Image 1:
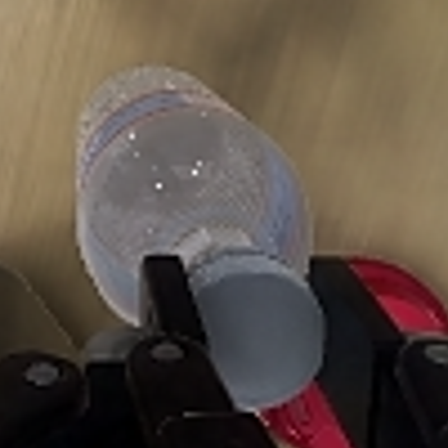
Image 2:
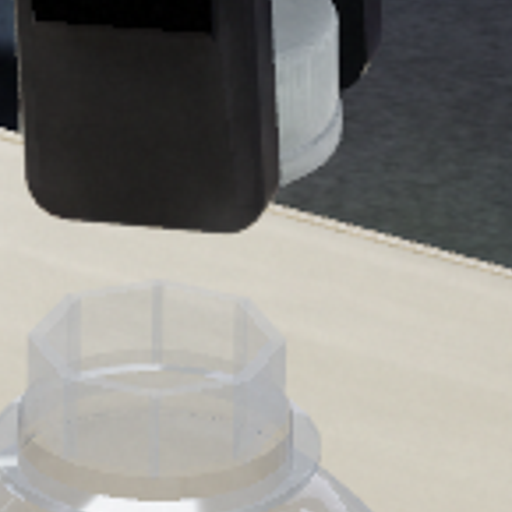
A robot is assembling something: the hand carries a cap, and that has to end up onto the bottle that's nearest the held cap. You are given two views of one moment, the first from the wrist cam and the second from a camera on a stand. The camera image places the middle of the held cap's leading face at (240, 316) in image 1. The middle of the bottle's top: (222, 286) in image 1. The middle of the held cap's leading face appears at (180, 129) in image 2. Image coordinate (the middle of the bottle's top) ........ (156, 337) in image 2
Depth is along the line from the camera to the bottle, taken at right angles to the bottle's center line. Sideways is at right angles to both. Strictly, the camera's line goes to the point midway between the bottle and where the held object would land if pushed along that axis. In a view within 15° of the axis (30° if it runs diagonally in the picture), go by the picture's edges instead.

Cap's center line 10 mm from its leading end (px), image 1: (250, 337)
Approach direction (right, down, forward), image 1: [0.01, -0.16, 0.99]
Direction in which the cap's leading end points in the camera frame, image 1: [0.01, -0.15, 0.99]
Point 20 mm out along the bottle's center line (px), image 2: (160, 141)
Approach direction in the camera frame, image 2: [0.01, 0.89, 0.46]
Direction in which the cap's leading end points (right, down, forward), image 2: [-0.01, 0.88, 0.47]
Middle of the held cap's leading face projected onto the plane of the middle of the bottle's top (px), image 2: (176, 339)
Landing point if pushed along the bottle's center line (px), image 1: (222, 279)
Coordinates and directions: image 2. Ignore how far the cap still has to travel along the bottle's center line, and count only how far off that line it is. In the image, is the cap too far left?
No
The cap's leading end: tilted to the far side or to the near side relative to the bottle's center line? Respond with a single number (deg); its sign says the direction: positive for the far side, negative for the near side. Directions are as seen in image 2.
0.2
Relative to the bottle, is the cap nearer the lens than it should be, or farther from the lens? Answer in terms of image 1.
Nearer
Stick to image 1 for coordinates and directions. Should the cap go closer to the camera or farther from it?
Farther
